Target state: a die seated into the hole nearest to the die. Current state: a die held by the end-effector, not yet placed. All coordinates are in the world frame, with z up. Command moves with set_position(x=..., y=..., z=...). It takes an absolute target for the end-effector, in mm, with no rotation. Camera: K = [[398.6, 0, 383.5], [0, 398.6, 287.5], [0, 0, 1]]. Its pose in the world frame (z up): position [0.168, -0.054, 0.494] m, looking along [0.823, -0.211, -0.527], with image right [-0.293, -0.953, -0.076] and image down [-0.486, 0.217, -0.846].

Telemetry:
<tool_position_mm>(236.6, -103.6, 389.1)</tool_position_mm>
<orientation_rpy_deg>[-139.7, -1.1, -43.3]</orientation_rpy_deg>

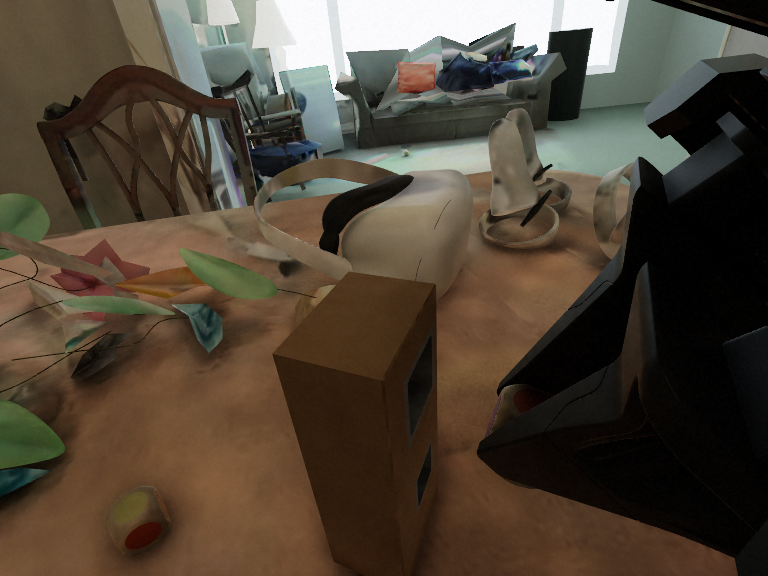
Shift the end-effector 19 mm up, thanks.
set_position(x=236.6, y=-103.6, z=408.1)
